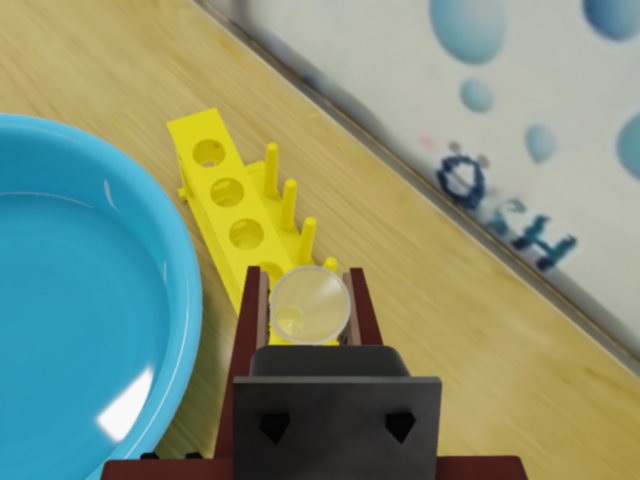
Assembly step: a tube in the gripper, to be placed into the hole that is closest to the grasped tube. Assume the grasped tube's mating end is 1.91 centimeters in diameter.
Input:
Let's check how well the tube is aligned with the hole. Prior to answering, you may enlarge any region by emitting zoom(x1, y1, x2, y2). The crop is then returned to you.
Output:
zoom(240, 270, 340, 370)
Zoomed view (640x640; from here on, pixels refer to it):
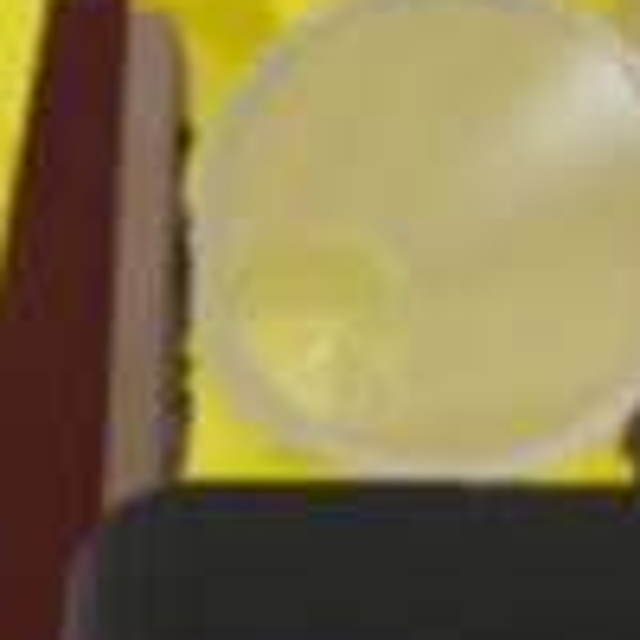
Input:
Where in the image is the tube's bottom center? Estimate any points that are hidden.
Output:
x=311, y=336
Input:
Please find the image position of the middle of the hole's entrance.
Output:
x=311, y=352
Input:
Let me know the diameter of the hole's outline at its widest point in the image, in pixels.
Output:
238 px
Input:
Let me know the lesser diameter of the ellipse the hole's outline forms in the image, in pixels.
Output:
229 px
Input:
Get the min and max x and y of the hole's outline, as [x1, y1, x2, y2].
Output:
[192, 238, 429, 468]
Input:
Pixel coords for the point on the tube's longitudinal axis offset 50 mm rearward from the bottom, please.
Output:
x=327, y=322
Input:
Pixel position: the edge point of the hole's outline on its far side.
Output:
x=336, y=240
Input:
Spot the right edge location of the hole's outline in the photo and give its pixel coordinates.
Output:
x=428, y=377
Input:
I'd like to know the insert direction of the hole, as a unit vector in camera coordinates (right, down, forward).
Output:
[-0.11, 0.41, 0.91]
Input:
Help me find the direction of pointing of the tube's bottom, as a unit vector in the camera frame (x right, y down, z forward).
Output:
[-0.08, 0.16, 0.98]
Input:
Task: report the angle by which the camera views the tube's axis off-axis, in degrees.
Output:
2°
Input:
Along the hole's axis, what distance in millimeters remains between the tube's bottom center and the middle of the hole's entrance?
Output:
5 mm
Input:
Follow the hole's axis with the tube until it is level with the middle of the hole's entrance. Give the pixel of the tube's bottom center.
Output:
x=307, y=352
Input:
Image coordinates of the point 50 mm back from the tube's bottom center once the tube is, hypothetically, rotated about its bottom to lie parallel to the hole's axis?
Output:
x=350, y=157
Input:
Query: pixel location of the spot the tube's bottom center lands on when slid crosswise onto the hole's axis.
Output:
x=315, y=335
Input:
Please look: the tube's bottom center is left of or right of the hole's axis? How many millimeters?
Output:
0 mm
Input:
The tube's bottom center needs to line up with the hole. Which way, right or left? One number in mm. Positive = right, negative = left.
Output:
0
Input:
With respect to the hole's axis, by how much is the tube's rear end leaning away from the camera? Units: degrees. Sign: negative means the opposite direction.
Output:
-15
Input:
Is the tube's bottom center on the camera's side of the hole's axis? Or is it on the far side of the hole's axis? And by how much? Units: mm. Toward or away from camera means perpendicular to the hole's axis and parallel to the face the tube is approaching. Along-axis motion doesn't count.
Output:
0 mm
